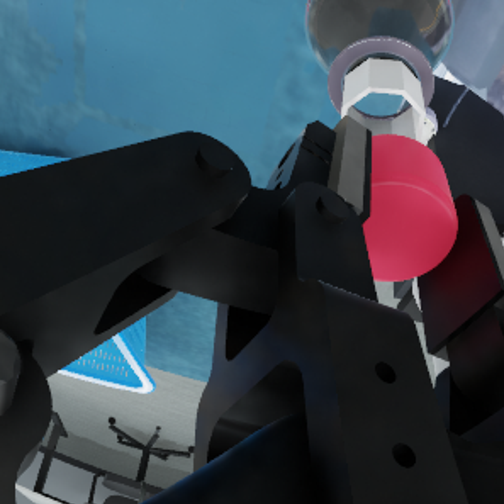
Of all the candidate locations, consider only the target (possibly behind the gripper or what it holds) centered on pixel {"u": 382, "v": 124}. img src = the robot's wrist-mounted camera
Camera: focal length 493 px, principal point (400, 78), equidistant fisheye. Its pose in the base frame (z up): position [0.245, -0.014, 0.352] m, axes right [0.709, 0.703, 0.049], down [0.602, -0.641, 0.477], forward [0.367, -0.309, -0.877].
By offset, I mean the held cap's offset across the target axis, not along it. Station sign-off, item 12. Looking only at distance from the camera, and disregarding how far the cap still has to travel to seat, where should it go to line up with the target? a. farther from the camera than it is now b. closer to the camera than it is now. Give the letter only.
b
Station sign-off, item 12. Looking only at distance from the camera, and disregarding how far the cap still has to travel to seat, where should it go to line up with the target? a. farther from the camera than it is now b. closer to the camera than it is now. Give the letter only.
b
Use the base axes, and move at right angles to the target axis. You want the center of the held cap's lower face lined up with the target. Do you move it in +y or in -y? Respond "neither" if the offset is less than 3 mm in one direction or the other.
+y
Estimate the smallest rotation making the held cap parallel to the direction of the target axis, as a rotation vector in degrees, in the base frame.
[7, 6, 0]
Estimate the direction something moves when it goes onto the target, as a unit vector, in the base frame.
[0.00, 0.00, -1.00]
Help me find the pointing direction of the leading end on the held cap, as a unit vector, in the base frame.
[0.11, -0.13, -0.99]
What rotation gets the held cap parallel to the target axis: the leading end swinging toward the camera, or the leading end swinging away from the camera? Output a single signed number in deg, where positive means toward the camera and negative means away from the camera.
10
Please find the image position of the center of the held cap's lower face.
(387, 187)
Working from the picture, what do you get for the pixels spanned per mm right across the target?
3.6
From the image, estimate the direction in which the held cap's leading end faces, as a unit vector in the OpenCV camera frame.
[-0.06, -0.32, 0.95]
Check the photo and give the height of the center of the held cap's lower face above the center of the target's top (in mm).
19.9 mm
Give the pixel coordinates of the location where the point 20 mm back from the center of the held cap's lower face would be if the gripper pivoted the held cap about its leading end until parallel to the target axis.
(389, 245)
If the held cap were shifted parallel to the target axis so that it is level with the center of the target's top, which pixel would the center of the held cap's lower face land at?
(385, 141)
